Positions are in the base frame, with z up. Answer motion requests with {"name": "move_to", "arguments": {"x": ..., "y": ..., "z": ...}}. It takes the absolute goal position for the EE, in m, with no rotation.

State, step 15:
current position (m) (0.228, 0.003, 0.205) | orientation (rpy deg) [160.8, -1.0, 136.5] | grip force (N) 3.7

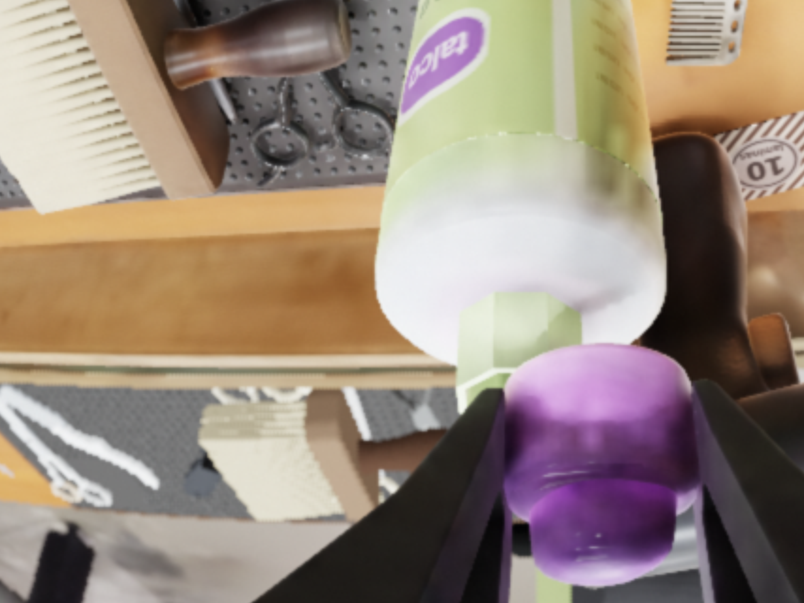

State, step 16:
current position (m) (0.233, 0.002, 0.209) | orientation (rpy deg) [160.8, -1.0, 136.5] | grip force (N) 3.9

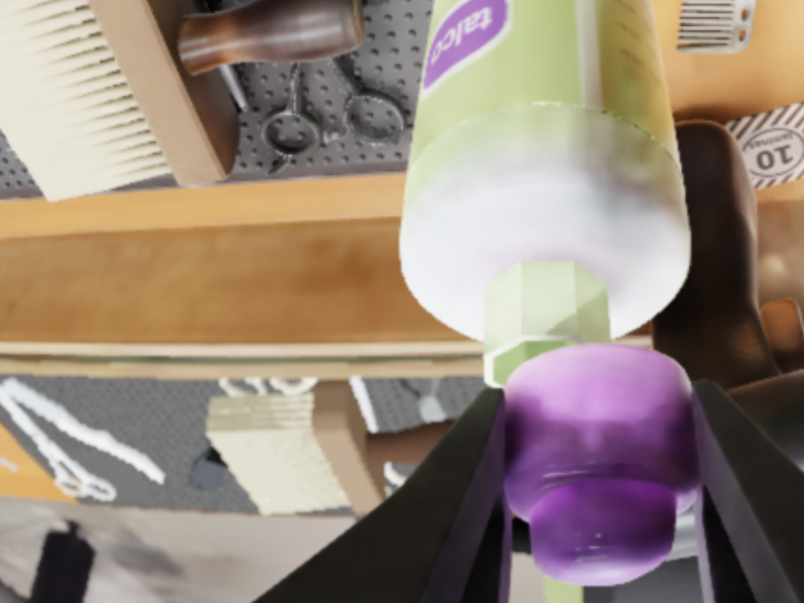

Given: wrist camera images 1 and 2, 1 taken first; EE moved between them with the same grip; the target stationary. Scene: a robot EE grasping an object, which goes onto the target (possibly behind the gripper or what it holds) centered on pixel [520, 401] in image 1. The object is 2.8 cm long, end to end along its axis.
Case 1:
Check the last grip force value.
3.9 N
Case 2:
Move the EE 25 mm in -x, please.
{"name": "move_to", "arguments": {"x": 0.208, "y": 0.002, "z": 0.209}}
